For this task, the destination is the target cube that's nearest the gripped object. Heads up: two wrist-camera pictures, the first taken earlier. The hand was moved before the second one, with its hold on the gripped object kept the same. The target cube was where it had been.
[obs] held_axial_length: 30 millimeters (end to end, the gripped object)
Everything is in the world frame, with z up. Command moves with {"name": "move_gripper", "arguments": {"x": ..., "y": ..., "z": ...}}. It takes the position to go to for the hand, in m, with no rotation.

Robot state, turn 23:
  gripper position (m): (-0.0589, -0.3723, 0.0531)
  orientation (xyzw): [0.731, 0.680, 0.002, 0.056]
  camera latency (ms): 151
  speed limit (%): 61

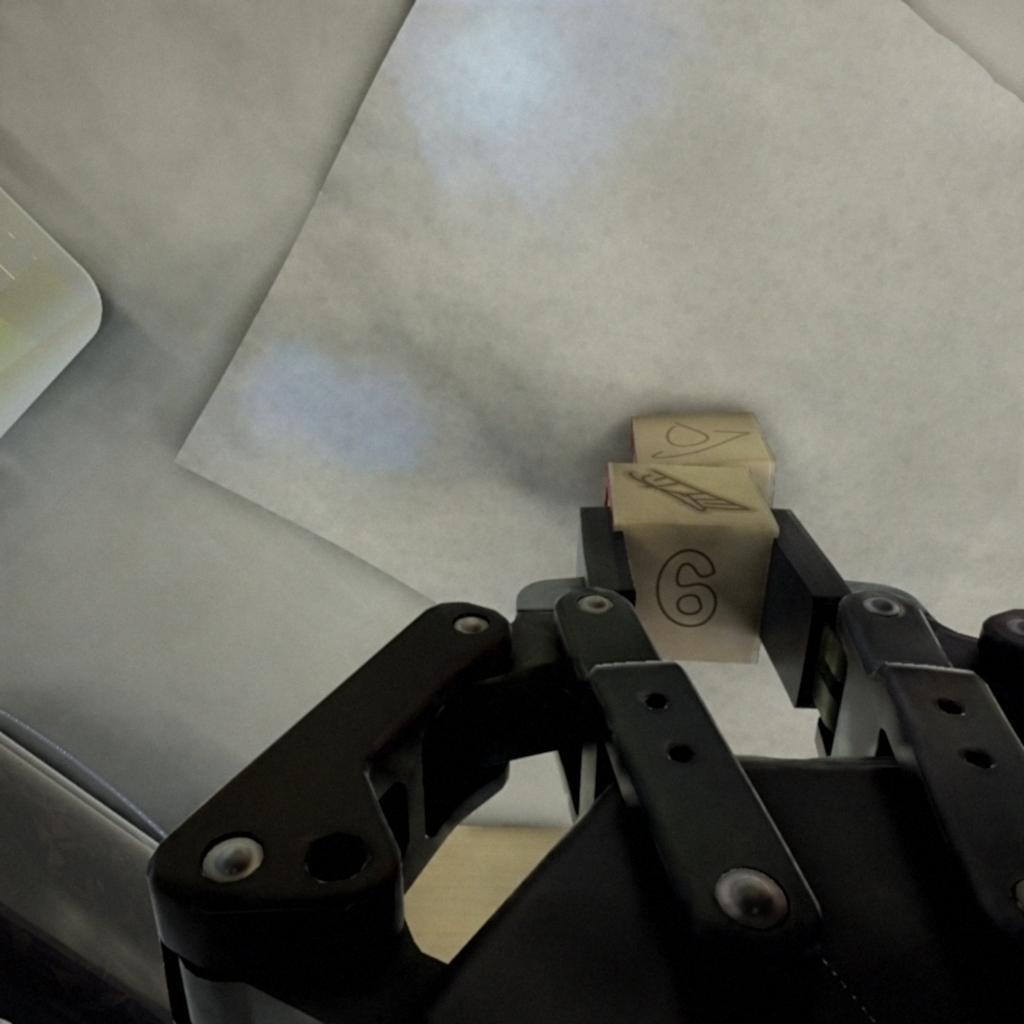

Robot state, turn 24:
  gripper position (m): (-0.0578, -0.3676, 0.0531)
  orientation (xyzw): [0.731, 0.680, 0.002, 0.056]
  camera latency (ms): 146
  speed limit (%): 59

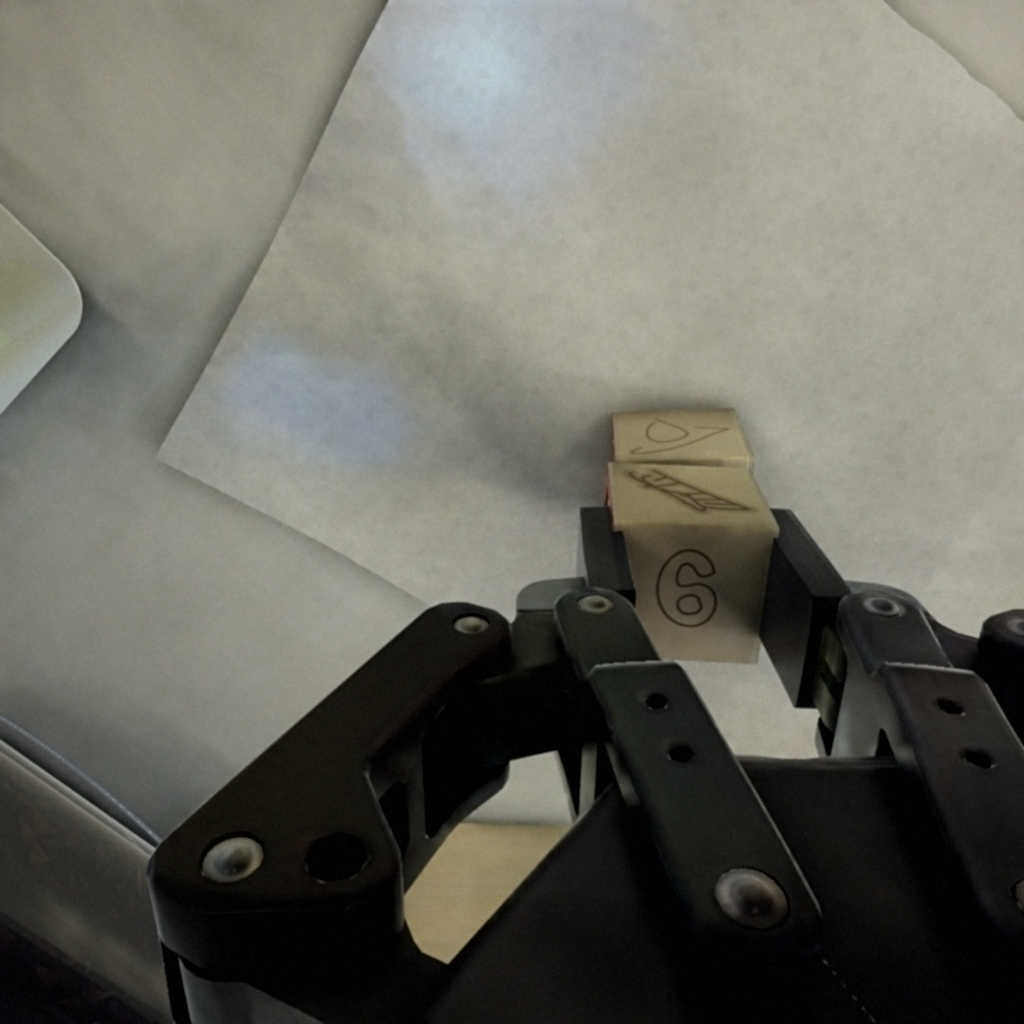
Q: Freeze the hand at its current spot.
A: {"name": "move_gripper", "arguments": {"x": -0.0578, "y": -0.3676, "z": 0.0531}}
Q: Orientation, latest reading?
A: [0.731, 0.680, 0.002, 0.056]
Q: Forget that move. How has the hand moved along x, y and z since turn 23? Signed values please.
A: (0.0011, 0.0047, 0.0000)
